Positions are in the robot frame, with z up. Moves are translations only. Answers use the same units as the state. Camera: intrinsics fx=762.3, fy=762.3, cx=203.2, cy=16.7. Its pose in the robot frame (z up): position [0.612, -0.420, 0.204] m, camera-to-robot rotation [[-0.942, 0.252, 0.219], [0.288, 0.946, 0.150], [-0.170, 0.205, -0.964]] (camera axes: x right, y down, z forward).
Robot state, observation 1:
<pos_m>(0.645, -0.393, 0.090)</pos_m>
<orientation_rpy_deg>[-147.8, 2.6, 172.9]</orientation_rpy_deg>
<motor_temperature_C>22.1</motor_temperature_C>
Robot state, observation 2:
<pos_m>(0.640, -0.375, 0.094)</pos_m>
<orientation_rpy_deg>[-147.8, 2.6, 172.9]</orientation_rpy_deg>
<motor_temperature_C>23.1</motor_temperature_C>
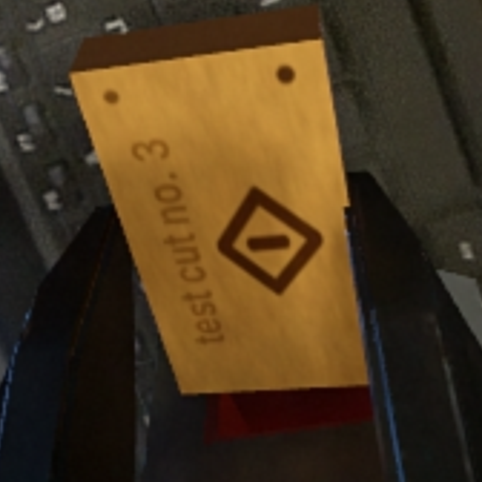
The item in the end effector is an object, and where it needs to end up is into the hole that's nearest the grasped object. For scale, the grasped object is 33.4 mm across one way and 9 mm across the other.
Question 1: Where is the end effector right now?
(0.640, -0.375, 0.094)

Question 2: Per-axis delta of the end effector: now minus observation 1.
(-0.005, 0.018, 0.004)

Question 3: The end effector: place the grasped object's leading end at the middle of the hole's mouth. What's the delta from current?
(-0.005, 0.007, -0.002)

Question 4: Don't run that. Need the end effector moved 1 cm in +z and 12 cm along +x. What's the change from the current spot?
(0.120, 0.000, 0.010)
